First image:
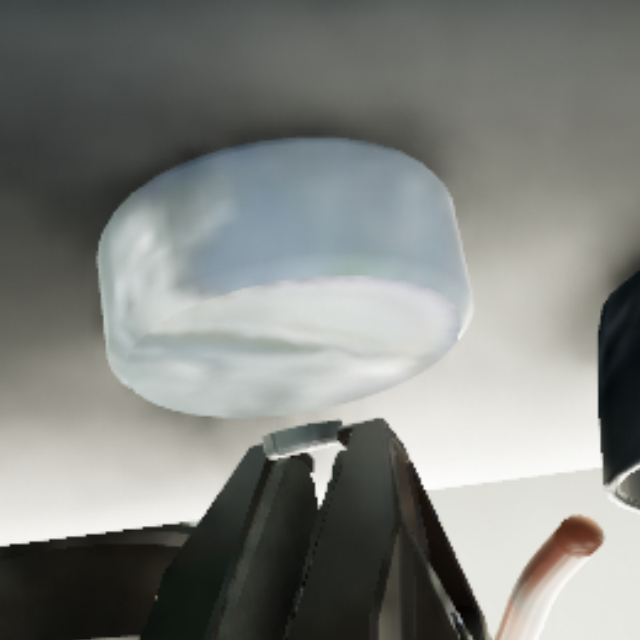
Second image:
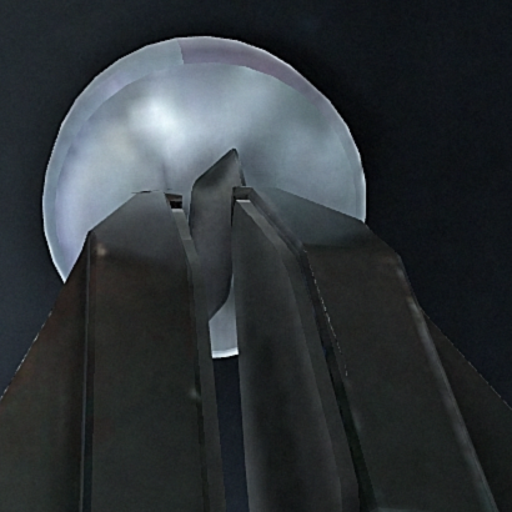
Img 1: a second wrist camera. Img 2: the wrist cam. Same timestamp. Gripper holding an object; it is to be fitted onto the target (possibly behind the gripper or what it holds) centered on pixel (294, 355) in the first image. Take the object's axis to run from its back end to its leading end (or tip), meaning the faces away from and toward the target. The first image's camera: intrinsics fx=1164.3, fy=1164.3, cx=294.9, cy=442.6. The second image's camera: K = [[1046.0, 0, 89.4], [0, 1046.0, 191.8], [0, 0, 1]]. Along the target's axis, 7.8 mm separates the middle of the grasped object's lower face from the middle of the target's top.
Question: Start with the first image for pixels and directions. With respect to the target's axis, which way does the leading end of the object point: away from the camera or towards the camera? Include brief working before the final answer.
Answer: If it were straight, the object would be seen about 71° from end-on
It's seen about 88° from end-on
Its back end leans 88 - 71 = 17° away from the camera, so its leading end points towards the camera
Answer: Towards

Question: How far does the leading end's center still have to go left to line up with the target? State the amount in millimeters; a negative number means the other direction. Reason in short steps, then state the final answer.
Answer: Leading end at (301, 428), target at (294, 355)
Gap along the axis ≈ 7.8 mm
Pushed straight on, it lands at (289, 355)
Its miss has a component of 4.2 px left
Scale that way ≈ 10.07 px/mm
Offset = 4.2 / 10.07 = 0.4 mm
Answer: -0.4

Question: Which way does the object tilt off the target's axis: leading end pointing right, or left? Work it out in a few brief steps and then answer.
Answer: Leading end at (301, 428)
10 mm back along its center line: (328, 528)
If it were straight, that would be at (316, 527)
The difference has a component of 12.1 px right
At about 10.46 px/mm, that's 12.1 / 10.46 = 1.2 mm
Its back end leans asin(1.2 / 10) = 7° that way, so its leading end points left
Answer: Left
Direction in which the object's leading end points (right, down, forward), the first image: [-0.27, -0.96, 0.03]
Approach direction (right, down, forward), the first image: [-0.14, -0.94, 0.32]
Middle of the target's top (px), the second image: (204, 212)
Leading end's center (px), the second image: (212, 237)
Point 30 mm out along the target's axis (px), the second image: (231, 308)
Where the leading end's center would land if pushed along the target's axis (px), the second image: (206, 216)

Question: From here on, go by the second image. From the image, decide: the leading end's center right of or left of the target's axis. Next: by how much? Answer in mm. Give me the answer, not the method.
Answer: Right, 0.1 mm

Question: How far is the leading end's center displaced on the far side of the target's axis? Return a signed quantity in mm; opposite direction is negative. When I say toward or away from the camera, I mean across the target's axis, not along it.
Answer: 0.6

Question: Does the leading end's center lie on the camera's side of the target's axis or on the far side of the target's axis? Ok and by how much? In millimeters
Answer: Far side, 0.6 mm

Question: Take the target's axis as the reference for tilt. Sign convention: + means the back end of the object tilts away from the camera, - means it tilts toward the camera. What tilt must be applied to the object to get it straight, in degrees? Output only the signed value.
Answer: +17

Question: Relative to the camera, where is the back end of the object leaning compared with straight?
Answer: Toward the camera
